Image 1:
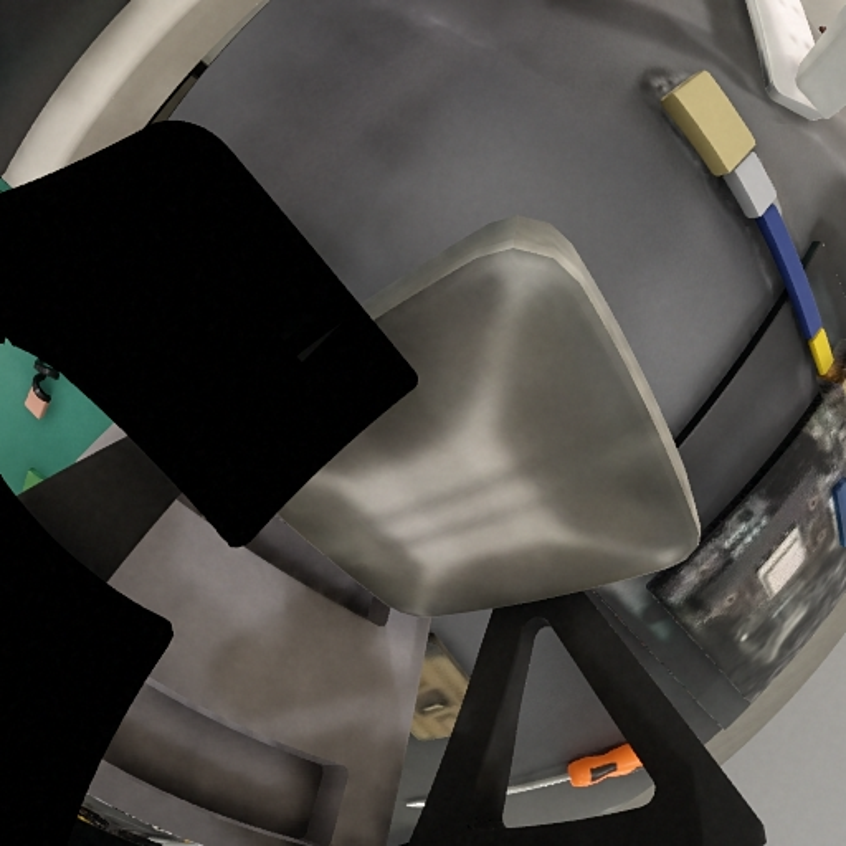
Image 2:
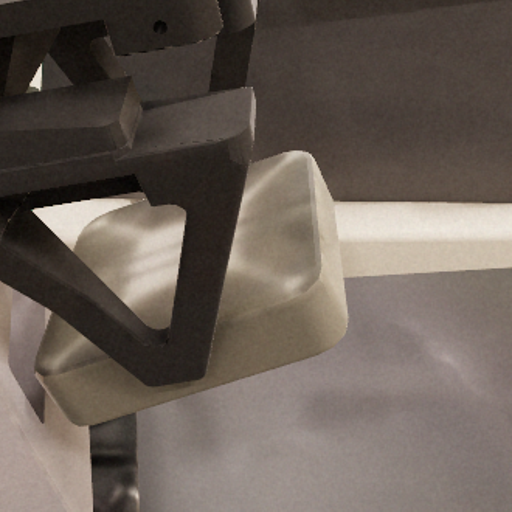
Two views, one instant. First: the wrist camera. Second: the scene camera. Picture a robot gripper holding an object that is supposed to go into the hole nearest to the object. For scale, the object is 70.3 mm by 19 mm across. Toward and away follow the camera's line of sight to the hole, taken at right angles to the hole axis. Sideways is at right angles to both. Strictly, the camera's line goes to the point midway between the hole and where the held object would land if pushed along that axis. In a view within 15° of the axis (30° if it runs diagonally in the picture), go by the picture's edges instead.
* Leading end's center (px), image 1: (326, 518)
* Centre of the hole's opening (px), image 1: (281, 528)
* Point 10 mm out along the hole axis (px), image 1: (298, 511)
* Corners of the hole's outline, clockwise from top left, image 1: (187, 420), (400, 567), (385, 629), (141, 472)
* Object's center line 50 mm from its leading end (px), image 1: (513, 451)
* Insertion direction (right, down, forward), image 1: [-0.63, 0.57, 0.53]
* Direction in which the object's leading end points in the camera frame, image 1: [-0.78, 0.36, 0.52]
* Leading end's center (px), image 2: (72, 316)
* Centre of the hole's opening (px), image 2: (29, 313)
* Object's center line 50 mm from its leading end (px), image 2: (240, 261)
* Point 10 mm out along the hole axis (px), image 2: (63, 299)
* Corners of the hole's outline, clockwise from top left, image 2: (17, 220), (45, 273), (44, 427), (7, 366)
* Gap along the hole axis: 1.15 cm
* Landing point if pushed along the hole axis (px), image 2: (32, 332)
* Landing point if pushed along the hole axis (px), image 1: (305, 536)
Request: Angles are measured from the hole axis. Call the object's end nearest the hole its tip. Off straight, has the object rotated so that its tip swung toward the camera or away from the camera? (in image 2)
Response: Away from the camera
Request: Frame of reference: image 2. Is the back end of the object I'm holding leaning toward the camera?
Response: Yes.
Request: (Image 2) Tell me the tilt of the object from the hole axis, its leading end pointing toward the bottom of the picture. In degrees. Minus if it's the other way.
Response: -3
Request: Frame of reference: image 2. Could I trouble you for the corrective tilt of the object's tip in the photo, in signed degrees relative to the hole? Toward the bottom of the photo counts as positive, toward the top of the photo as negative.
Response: +3°
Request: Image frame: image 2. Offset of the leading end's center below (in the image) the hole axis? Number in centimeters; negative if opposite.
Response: +0.52
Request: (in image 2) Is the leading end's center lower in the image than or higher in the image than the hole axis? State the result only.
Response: Lower
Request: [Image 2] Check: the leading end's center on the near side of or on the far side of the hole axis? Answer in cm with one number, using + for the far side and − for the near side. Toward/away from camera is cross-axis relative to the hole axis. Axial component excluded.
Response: -0.45
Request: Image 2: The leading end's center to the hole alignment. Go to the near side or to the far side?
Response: Far side
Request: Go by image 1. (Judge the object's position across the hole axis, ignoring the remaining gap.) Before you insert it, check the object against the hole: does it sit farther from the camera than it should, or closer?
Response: Farther
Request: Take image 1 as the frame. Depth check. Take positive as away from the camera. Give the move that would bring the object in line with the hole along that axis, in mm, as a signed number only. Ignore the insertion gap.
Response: -3.9
